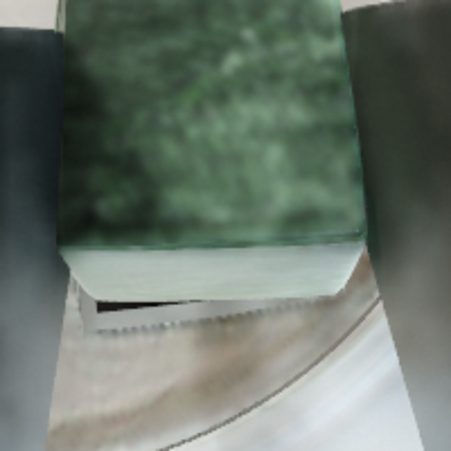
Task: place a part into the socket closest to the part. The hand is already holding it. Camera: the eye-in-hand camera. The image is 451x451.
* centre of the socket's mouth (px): (194, 191)
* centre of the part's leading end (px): (208, 180)
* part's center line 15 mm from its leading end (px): (204, 142)
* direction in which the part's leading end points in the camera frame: [0.12, 0.45, 0.88]
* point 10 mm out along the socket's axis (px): (192, 173)
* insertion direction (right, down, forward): [0.11, 0.43, 0.90]
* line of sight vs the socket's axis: 14°
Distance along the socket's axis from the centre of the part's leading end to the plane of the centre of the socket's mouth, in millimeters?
Can't tell exactly when looking along the axis: about 6 to 21 mm. A look from the side would settle it.
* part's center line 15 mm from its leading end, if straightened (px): (207, 145)
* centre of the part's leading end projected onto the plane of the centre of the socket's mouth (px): (210, 211)
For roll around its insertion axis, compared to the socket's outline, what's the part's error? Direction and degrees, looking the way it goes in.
Clockwise 8°
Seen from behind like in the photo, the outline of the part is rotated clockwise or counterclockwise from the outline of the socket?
clockwise
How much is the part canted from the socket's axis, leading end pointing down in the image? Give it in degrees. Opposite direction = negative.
1
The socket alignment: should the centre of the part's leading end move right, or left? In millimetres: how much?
2.1 mm left
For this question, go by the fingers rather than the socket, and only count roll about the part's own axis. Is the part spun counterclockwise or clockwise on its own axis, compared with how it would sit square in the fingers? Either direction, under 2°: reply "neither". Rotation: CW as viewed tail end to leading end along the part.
neither
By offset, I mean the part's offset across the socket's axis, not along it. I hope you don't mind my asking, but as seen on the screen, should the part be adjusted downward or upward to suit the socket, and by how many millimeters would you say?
Upward, 2.9 mm
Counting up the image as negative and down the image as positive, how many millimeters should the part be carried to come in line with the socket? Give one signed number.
-2.9 mm
